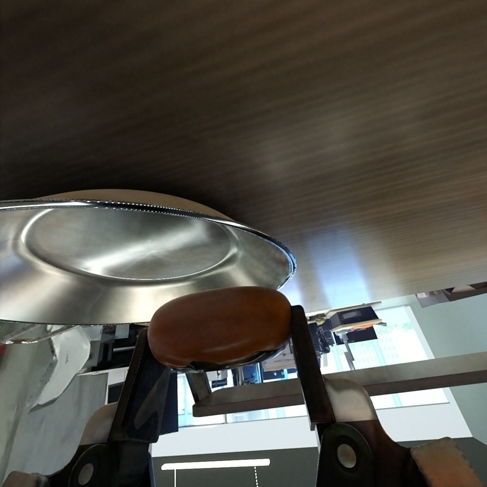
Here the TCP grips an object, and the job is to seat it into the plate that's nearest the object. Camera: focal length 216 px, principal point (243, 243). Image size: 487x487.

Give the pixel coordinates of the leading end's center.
(221, 298)

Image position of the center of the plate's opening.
(145, 296)

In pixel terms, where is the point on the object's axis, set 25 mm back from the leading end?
(227, 356)

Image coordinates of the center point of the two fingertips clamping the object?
(224, 316)

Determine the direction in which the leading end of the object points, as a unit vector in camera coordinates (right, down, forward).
[-0.14, -0.91, 0.39]

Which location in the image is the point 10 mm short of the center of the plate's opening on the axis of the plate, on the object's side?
(144, 319)

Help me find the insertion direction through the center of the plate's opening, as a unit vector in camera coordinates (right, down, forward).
[-0.14, -0.88, 0.45]

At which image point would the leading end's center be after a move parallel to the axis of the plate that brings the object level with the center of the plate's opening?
(221, 289)

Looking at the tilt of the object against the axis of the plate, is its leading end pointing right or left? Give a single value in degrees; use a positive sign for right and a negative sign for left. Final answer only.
-1

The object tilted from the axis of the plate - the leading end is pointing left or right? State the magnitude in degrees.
Left, 1 degree

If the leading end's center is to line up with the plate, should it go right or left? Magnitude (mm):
Left, 34.2 mm

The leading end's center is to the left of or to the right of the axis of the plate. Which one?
Right

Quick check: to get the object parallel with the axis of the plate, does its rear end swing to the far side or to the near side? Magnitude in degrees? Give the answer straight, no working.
Near side, 4 degrees

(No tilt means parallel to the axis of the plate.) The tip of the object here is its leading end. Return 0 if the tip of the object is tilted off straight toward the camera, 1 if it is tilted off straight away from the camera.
0
